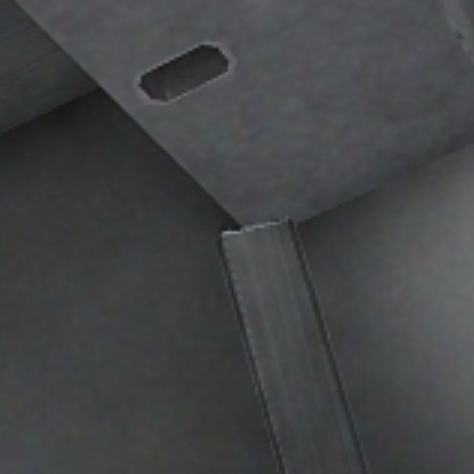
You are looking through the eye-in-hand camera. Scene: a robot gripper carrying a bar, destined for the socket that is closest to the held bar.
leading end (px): (254, 229)
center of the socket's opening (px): (184, 73)
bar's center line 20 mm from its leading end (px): (295, 375)
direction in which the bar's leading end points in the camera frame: [-0.27, -0.91, 0.30]
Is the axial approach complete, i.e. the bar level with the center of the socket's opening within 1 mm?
no
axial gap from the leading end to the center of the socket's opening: 0.024 m
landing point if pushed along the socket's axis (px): (216, 79)
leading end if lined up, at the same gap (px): (220, 225)
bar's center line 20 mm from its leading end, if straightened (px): (288, 367)
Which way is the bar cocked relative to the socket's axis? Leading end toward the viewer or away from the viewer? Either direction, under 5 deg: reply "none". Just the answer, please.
toward
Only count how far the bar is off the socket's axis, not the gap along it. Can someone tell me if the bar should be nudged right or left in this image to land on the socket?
It should be nudged left.
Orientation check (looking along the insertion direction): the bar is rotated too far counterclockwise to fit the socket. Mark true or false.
False
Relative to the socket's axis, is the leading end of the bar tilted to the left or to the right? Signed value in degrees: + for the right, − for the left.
-1.9
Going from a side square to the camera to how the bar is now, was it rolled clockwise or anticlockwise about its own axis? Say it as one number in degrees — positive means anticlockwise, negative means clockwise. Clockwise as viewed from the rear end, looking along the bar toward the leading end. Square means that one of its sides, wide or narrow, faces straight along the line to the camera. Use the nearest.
-5.6
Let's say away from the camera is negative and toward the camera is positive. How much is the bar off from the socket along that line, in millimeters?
-3 mm
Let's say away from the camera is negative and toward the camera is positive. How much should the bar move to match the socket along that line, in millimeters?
+3 mm
